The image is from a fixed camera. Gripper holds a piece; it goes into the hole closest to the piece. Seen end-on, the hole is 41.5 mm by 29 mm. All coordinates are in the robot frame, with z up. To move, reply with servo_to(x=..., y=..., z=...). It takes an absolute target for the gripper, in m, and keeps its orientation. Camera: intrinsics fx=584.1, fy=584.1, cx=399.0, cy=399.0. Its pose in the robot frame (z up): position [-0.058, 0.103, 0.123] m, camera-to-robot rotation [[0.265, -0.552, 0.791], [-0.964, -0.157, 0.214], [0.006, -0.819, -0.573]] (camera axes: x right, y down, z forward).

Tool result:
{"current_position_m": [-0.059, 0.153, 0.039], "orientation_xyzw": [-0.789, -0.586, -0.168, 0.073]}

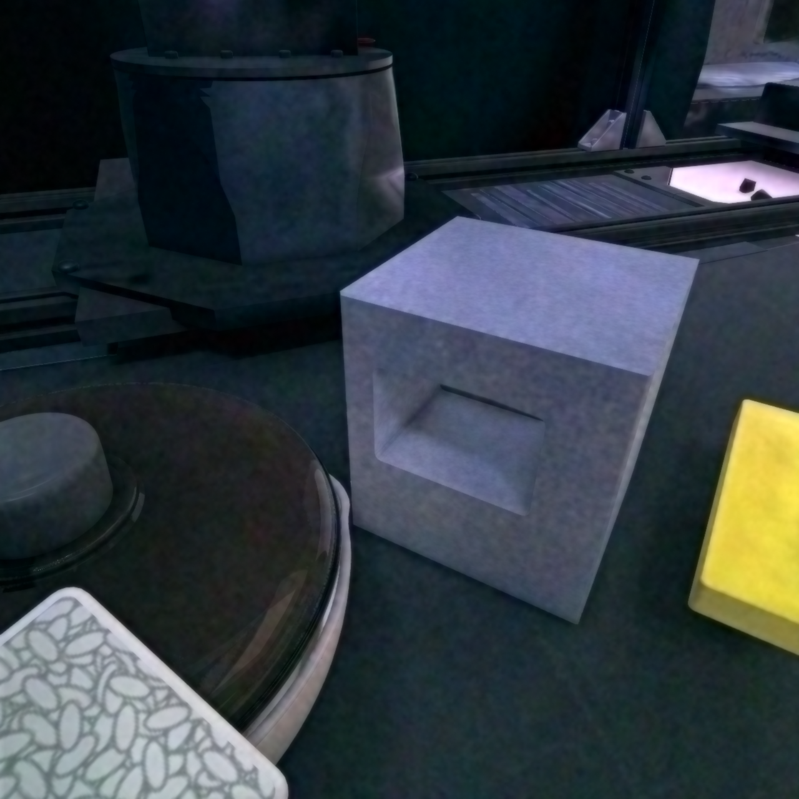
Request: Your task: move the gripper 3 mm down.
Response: servo_to(x=-0.059, y=0.153, z=0.036)
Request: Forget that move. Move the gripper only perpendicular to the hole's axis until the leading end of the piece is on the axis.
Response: servo_to(x=-0.060, y=0.151, z=0.029)
